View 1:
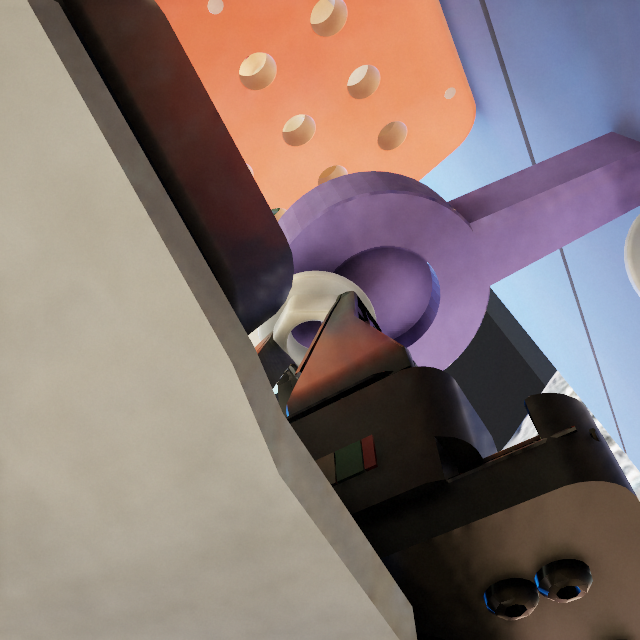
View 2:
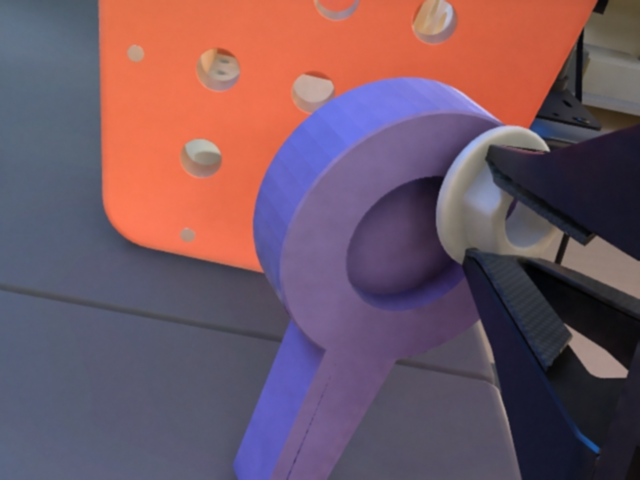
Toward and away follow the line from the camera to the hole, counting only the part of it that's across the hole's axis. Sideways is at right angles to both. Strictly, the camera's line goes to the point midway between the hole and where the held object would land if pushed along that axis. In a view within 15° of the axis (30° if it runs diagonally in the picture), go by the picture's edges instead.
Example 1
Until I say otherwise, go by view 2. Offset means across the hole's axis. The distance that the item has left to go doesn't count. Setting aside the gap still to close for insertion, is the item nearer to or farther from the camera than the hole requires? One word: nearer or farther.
nearer
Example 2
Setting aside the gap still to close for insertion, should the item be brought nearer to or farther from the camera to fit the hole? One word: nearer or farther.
farther
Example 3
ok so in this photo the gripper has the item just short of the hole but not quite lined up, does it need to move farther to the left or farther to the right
farther to the left
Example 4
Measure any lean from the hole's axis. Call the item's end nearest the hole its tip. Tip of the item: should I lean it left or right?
Right.
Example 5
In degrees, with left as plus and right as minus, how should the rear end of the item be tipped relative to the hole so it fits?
+12°
